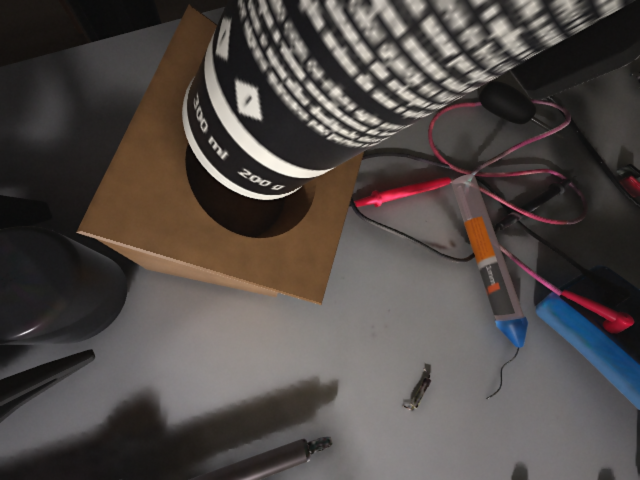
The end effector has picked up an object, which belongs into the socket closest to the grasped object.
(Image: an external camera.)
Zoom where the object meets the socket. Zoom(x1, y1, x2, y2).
zoom(80, 0, 430, 350)
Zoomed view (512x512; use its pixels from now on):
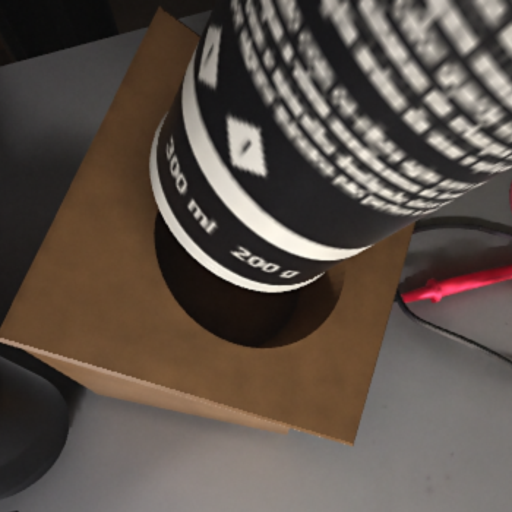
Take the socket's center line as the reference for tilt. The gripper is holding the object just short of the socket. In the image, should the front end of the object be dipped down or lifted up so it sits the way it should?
up
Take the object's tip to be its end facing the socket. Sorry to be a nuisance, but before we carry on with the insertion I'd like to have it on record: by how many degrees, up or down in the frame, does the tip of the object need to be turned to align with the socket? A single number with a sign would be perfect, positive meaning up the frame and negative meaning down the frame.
+8°
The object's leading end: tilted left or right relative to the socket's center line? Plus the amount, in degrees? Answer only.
Left, 5°
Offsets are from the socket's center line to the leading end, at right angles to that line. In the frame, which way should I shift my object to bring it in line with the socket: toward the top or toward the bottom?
bottom
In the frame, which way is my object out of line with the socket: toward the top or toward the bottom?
top
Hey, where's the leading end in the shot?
(256, 196)
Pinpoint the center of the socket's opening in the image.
(262, 249)
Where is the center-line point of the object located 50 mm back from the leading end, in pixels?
(378, 67)
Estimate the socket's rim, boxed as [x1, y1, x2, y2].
[154, 149, 345, 348]
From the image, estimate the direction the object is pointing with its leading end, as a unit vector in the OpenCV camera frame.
[-0.60, 0.16, 0.78]
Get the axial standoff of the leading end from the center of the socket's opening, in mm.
4.1 mm
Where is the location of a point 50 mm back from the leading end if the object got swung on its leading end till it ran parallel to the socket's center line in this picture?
(361, 93)
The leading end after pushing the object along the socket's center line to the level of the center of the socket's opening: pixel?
(251, 201)
